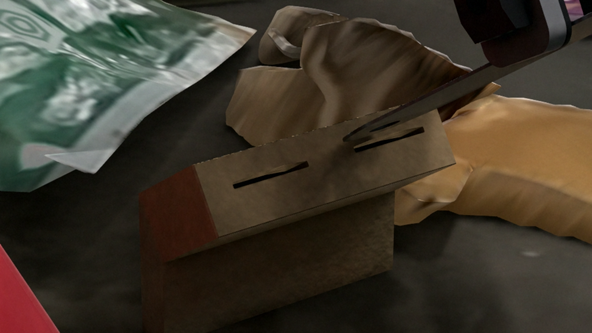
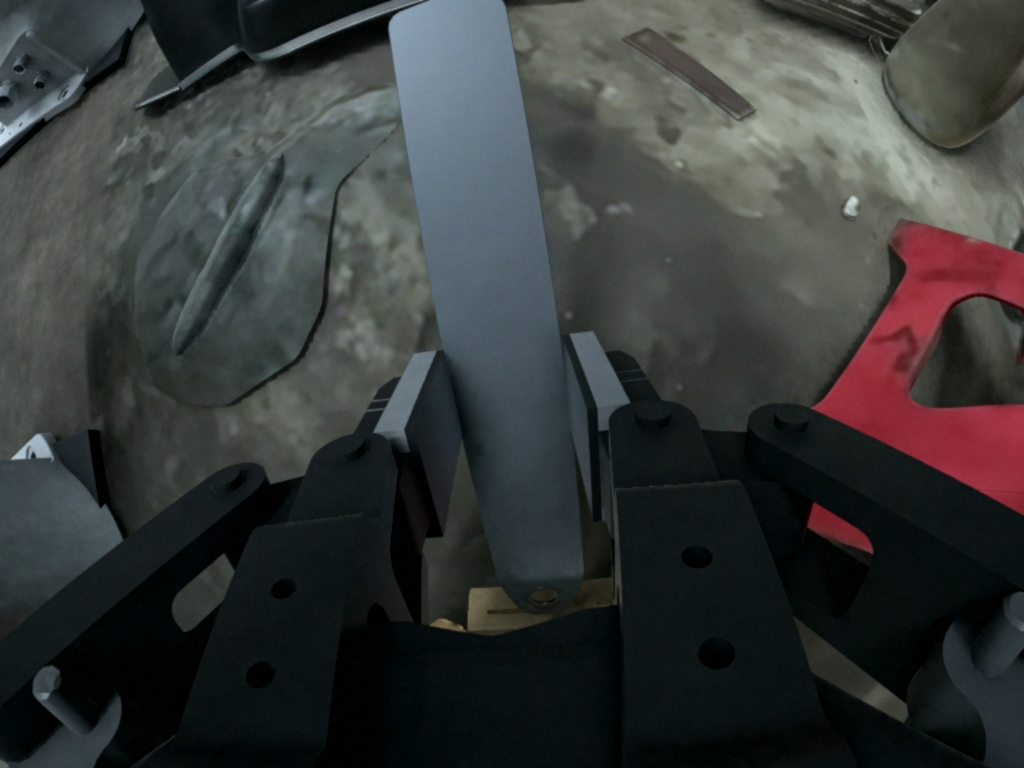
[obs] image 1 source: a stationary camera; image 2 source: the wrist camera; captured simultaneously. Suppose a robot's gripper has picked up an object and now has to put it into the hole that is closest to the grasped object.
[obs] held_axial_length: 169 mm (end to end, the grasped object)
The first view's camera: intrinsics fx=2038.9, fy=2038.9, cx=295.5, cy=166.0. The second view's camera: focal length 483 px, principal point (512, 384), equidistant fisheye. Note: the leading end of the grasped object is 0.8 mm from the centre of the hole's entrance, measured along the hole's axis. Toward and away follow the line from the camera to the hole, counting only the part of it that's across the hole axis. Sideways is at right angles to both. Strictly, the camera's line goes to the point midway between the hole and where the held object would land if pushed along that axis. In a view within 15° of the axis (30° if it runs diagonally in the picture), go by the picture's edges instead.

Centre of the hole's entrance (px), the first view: (389, 138)
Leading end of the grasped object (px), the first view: (359, 136)
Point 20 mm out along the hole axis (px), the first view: (432, 118)
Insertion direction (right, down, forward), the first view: [-0.49, 0.24, 0.84]
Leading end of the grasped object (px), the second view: (547, 613)
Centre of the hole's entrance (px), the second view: (520, 610)
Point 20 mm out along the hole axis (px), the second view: (515, 575)
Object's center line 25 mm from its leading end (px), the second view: (539, 568)
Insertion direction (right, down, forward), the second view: [0.09, 0.88, 0.48]
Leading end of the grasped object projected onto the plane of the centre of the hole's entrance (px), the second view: (547, 614)
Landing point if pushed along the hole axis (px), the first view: (357, 137)
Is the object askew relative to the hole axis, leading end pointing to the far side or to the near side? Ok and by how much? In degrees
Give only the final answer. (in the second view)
0 degrees
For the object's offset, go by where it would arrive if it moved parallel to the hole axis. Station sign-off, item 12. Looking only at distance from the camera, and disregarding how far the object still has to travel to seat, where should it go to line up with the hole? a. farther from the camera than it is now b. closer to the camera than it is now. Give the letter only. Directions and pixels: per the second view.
a
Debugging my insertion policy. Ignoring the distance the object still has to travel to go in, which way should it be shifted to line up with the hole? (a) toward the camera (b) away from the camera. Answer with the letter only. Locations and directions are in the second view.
b
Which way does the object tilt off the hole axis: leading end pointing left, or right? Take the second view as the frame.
Right
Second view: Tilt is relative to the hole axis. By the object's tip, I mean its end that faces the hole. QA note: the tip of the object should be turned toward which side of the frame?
Left
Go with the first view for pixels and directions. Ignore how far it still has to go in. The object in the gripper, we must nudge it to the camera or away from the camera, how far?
Away from the camera, 8.6 mm.
